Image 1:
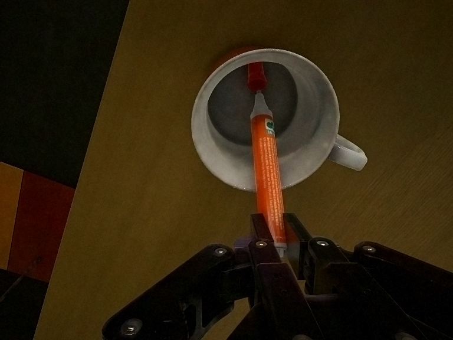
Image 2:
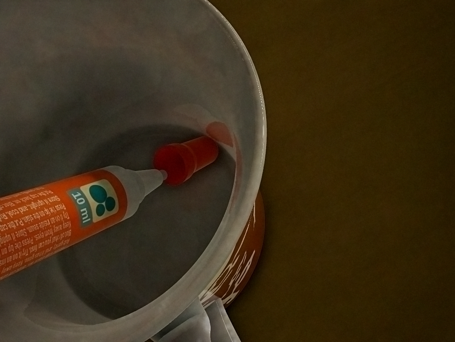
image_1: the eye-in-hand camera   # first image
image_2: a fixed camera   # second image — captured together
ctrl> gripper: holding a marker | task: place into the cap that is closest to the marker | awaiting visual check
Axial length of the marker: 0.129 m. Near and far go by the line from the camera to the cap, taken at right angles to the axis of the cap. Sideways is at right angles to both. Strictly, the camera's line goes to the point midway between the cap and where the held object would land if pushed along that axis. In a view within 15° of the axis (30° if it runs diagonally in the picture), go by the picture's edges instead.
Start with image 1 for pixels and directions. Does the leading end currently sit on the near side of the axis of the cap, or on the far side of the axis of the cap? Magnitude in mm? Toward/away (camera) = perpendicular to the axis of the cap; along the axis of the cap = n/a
1.9 mm to the far side
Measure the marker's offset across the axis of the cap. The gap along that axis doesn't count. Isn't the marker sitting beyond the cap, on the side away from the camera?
Yes
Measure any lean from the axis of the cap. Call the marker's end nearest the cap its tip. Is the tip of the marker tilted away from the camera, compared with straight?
Yes
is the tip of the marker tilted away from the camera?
yes
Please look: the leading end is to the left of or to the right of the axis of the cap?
Right
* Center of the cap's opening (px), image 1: (257, 85)
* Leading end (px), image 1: (258, 90)
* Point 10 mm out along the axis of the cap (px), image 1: (258, 95)
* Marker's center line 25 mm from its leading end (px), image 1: (261, 115)
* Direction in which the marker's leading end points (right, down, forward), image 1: [-0.02, -0.89, 0.46]
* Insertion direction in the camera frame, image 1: [-0.04, -0.91, 0.41]
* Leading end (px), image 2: (164, 174)
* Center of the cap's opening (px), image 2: (170, 165)
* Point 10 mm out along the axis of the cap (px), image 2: (154, 173)
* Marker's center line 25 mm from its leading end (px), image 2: (117, 192)
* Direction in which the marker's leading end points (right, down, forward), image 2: [0.42, -0.21, 0.88]
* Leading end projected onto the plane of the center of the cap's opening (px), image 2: (171, 171)
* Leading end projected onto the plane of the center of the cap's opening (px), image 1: (258, 86)
